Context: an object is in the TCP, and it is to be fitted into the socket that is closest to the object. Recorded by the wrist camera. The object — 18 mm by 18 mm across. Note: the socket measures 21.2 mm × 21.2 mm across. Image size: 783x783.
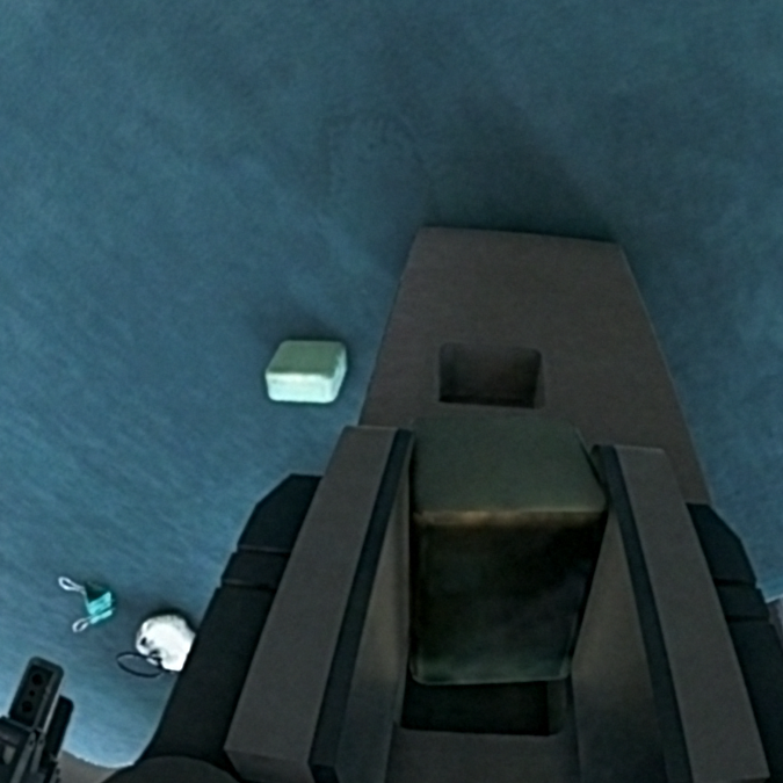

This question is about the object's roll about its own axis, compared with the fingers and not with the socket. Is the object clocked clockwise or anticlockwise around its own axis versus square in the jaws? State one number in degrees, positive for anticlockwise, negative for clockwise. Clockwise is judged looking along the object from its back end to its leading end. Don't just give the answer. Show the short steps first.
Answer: Across its leading end, its midline runs from [408, 626] to [560, 622]
Square in the fingers, that would run from [408, 619] to [561, 629]
So it's rolled about 8° anticlockwise
Answer: 8
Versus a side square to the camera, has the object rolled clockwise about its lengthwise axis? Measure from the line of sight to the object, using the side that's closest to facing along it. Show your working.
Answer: Across its leading end, its midline runs from [408, 626] to [560, 622]
Square to the camera, that would run from [409, 615] to [561, 632]
So it's rolled about 11° anticlockwise
Answer: no
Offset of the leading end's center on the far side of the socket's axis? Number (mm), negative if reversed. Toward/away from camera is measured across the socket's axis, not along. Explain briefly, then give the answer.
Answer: Leading end at [485, 624], socket at [481, 657]
Gap along the axis ≈ 7.7 mm
Pushed straight in, it lands at [481, 656]
Its miss has a component of 0.6 px further from the camera
Scale that way ≈ 6.8 px/mm
Offset = 0.6 / 6.8 = 0.1 mm
Answer: 0.1
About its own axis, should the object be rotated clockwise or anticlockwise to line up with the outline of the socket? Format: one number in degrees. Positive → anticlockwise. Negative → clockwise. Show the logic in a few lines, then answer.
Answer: Across its leading end, its midline runs from [408, 626] to [560, 622]
Matched to the socket, that would run from [408, 619] to [561, 628]
So it's rolled about 7° anticlockwise
Answer: -7
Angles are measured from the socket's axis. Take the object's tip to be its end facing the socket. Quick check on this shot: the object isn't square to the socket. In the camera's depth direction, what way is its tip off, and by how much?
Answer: Toward the camera, 11°
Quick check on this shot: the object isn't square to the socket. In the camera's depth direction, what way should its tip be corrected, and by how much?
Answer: Away from the camera, 11°
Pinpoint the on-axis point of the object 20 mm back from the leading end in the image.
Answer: [501, 482]
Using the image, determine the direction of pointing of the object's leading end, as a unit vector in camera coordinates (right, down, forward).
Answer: [-0.08, 0.80, 0.59]
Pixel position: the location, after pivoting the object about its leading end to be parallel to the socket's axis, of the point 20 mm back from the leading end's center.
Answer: [500, 509]
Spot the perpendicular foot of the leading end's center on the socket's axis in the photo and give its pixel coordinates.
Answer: [485, 625]
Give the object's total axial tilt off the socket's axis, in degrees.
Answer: 11°
